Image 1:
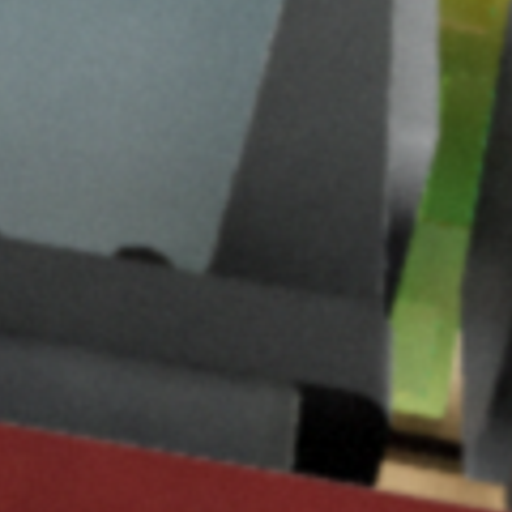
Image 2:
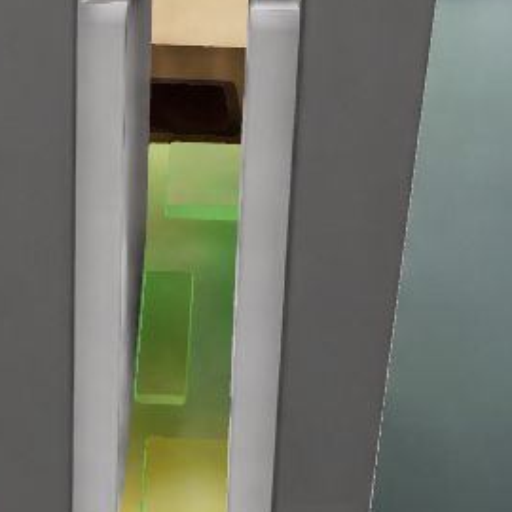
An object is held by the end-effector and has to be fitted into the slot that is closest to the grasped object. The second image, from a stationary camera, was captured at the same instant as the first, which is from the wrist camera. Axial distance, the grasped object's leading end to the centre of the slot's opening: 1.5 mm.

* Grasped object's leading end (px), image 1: [389, 409]
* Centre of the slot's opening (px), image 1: [419, 443]
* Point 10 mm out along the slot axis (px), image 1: [446, 318]
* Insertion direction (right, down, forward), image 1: [-0.20, 0.98, 0.09]
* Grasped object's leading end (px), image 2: [198, 142]
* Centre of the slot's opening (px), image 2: [171, 106]
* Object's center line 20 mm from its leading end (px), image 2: [185, 330]
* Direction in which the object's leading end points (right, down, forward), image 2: [0.07, -0.83, 0.55]
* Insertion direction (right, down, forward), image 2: [0.07, -0.71, 0.70]
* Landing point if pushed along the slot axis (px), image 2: [198, 132]
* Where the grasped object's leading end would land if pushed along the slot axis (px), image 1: [385, 427]

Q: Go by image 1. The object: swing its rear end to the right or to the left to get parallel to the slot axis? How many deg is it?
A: Right, 2 degrees

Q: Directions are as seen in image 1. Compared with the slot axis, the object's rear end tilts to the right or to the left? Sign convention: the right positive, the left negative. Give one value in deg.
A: -2

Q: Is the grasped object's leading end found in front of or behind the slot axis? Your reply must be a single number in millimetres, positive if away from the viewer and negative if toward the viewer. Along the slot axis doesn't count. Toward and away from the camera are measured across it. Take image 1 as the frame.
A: 2

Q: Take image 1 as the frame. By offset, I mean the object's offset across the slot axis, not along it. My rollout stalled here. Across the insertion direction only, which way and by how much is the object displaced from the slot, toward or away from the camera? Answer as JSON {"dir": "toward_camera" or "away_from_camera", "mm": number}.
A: {"dir": "away_from_camera", "mm": 2}

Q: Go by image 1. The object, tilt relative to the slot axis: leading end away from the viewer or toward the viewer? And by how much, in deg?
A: Toward, 11 degrees

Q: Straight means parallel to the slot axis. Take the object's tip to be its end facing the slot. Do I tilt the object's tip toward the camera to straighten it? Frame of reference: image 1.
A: No.

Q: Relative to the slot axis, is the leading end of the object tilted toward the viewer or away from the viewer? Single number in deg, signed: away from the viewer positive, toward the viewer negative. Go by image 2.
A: -12
